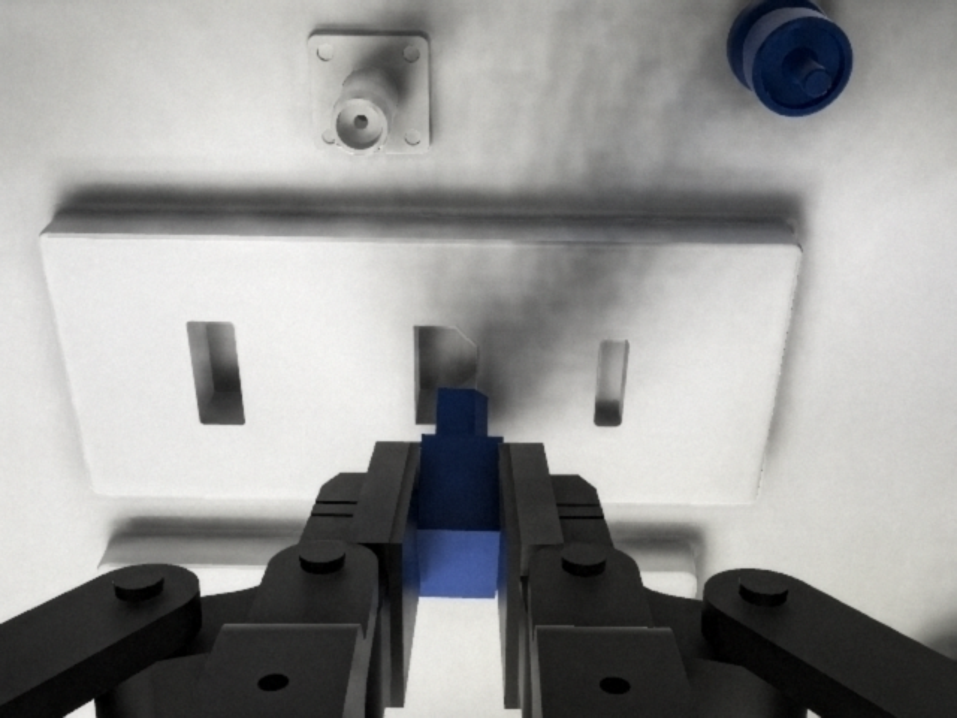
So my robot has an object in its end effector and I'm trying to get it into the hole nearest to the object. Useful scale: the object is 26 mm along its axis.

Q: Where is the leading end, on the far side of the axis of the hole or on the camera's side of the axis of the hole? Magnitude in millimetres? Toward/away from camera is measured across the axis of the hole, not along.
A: 5 mm to the far side
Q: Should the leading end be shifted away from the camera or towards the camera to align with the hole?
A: Towards
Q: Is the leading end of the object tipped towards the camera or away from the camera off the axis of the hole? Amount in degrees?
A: 21 degrees towards
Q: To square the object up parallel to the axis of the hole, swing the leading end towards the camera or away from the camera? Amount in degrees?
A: 21 degrees away
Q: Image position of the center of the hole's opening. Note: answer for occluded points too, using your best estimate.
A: x=445, y=377
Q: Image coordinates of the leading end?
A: x=461, y=419
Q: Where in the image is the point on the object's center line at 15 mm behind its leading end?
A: x=459, y=499
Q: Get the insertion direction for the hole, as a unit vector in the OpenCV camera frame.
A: [0.01, -0.50, 0.87]
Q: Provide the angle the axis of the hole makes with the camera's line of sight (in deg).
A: 31
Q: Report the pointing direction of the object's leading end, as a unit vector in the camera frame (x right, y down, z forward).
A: [0.01, -0.78, 0.63]
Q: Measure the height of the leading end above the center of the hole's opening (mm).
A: 4
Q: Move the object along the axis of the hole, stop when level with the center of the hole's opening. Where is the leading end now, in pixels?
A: x=461, y=404
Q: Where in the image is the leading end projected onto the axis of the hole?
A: x=444, y=391
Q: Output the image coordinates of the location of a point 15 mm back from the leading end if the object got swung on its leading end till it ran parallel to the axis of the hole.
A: x=459, y=474
